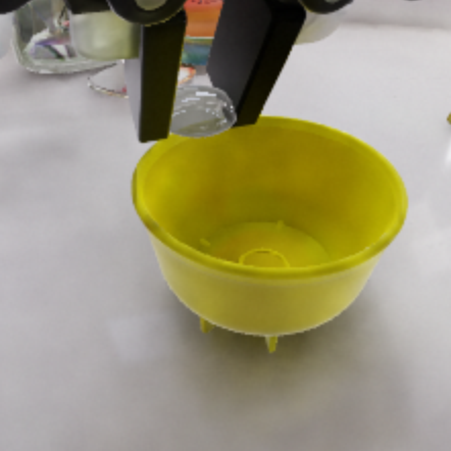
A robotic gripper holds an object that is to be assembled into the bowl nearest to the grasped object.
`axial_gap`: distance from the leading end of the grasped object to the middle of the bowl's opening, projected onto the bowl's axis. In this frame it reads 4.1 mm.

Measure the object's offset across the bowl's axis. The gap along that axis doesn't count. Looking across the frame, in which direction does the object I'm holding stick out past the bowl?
To the left.
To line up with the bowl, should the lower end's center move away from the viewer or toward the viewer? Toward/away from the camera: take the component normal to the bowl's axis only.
Toward
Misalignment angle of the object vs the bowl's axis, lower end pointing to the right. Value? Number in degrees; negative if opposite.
-2
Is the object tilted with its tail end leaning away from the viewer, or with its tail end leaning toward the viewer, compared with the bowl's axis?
Toward
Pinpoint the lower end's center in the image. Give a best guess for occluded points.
(196, 121)
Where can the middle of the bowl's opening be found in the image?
(271, 170)
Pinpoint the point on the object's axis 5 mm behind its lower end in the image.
(196, 103)
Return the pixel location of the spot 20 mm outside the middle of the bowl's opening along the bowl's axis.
(279, 82)
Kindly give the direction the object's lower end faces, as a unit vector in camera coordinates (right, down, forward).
[-0.09, 0.85, 0.52]
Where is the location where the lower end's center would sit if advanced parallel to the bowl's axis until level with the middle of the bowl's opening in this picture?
(196, 137)
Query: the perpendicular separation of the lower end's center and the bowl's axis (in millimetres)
22.8
